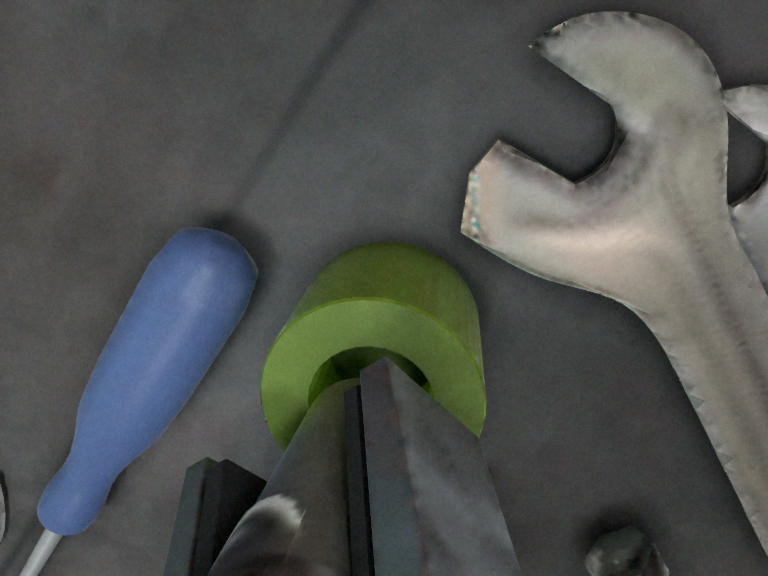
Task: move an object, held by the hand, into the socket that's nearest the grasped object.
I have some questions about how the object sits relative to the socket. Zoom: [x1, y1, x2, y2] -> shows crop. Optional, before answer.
[220, 216, 580, 576]
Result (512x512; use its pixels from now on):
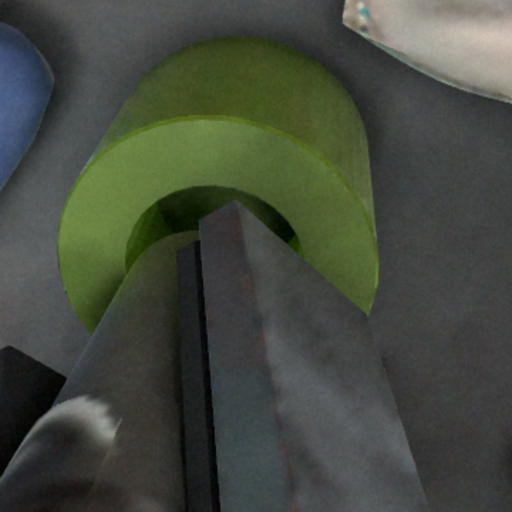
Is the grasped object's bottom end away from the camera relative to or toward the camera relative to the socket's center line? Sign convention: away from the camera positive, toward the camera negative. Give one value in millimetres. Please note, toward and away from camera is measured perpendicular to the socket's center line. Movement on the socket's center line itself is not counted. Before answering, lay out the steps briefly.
Leading end at (208, 309), socket at (214, 268)
Gap along the axis ≈ 3.9 mm
Pushed straight in, it lands at (212, 290)
Its miss has a component of 22.6 px away from the camera
Scale that way ≈ 7.18 px/mm
Offset = 22.6 / 7.18 = 3.1 mm
Answer: 3.1
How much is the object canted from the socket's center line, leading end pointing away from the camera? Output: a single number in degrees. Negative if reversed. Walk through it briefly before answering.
If it were straight, the object would be seen about 35° from end-on
It's seen about 34° from end-on
Its tail end leans 35 - 34 = 1° toward the camera, so its leading end points away from the camera
Answer: 1
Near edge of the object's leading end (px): (226, 233)
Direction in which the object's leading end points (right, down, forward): [0.18, -0.32, 0.93]
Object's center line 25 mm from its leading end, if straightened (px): (171, 469)
